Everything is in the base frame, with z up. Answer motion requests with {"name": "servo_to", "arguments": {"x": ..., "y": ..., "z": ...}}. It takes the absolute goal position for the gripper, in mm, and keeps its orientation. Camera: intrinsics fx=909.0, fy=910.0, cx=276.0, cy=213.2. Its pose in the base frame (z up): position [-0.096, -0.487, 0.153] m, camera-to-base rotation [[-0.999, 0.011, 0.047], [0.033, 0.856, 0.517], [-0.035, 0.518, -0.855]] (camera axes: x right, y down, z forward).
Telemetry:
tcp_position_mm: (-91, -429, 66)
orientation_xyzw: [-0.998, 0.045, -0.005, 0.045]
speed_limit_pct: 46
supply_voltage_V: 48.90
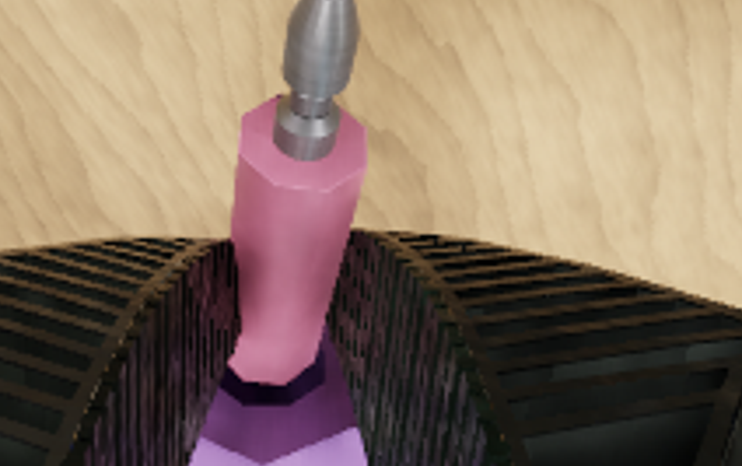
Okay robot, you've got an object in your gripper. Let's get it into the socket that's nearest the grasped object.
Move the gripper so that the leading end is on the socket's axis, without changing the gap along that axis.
{"name": "servo_to", "arguments": {"x": -91, "y": -429, "z": 66}}

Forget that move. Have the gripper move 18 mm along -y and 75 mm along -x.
{"name": "servo_to", "arguments": {"x": -166, "y": -447, "z": 66}}
